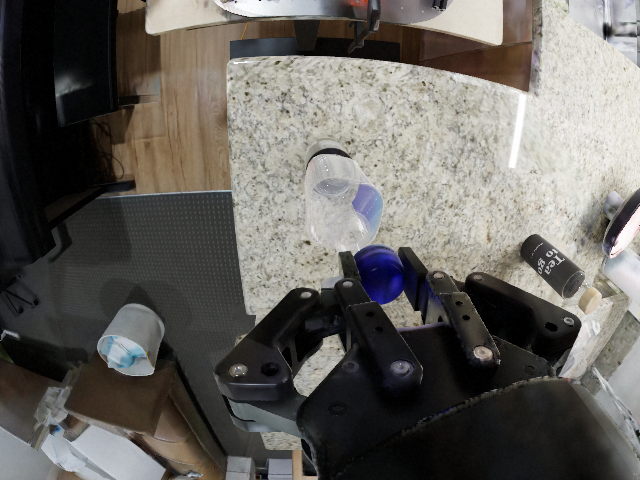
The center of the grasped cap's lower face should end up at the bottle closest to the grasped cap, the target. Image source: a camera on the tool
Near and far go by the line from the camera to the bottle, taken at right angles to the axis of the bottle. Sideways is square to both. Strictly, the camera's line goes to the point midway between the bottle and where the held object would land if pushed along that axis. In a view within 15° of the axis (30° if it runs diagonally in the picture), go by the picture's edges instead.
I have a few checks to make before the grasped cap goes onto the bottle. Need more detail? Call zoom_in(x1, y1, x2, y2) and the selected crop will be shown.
zoom_in(310, 200, 420, 310)
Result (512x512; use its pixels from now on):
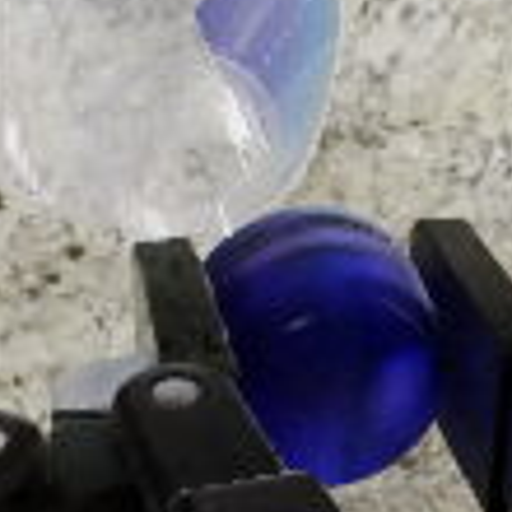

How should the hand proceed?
Move the grasped cap 8 mm to the left and 1 mm away from the viewer. Then push it straight on.

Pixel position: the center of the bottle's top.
(202, 205)

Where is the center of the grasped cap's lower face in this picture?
(300, 311)

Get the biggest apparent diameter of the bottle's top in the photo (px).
169

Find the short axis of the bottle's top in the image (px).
146

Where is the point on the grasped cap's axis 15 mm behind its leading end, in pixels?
(326, 379)

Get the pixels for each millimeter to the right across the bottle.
6.7

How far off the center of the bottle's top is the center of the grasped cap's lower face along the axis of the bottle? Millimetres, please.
36 mm

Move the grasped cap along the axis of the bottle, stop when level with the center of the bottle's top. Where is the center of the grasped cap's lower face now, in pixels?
(249, 180)

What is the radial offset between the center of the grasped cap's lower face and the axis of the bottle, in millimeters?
8
